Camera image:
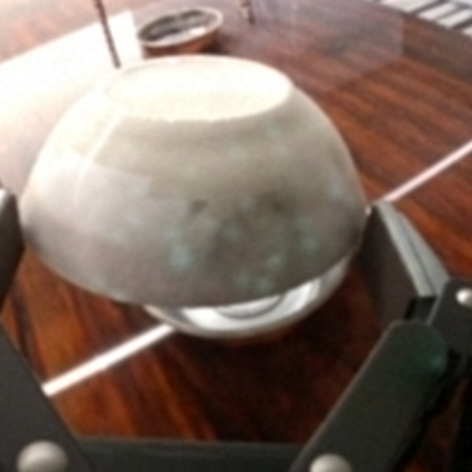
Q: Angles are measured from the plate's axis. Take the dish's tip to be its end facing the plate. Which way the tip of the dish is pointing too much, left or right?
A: It points too much to the left.
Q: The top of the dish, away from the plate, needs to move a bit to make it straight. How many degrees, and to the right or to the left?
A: 12° to the left
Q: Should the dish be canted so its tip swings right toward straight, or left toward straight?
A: Right
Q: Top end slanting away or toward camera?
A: away
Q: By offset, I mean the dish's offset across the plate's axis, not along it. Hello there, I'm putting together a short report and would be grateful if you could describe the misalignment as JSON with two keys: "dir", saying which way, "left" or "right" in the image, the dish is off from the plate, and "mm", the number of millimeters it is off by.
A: {"dir": "left", "mm": 9.1}
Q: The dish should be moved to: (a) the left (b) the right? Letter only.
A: b
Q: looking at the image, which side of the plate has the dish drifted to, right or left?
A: left
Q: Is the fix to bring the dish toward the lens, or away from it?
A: Away from the lens, 6.0 mm.
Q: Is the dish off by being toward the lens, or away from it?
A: Toward the lens, 6.0 mm.
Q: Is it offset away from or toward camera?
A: Toward
